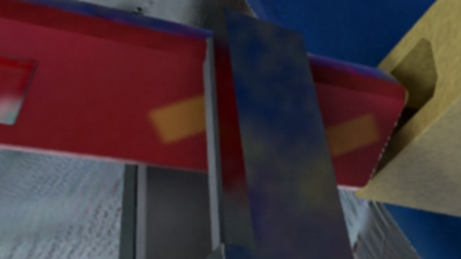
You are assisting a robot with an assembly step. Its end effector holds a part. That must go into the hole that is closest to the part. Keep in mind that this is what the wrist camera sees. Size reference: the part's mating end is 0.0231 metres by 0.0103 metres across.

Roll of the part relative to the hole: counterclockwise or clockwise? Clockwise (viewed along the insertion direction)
counterclockwise

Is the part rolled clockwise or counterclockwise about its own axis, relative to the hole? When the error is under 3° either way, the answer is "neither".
counterclockwise

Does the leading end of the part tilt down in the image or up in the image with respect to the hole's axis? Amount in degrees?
up, 2°

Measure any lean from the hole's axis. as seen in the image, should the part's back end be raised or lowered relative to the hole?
it should be raised.

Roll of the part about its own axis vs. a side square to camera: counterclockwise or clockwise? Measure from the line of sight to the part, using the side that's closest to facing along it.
clockwise

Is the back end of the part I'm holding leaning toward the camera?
Yes.

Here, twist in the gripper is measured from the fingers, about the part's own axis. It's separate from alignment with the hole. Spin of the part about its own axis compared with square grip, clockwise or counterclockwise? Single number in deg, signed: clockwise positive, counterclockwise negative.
-25

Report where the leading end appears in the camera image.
(380, 131)

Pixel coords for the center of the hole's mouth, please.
(398, 96)

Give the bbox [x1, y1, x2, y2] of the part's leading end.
[346, 71, 416, 194]

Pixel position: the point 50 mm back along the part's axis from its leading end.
(145, 90)

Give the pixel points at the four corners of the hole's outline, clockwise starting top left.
(428, 30), (440, 89), (369, 160), (362, 102)

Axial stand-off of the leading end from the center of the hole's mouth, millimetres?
2.3 mm

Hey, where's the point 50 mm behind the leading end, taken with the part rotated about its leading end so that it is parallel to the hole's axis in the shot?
(131, 76)
